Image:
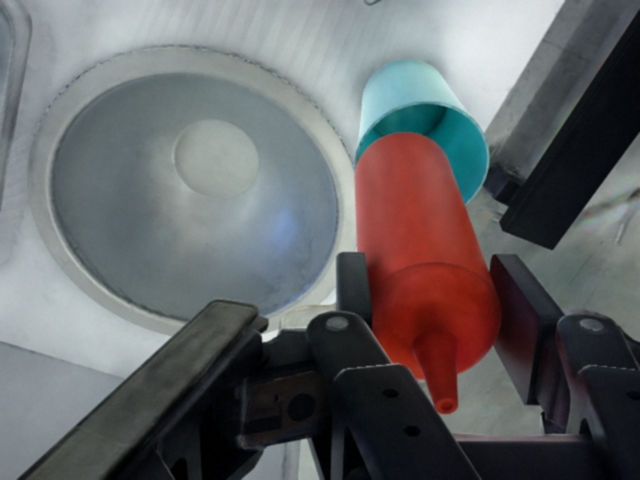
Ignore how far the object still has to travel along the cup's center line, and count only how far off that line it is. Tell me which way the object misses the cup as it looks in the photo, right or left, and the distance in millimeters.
Left, 7.6 millimeters
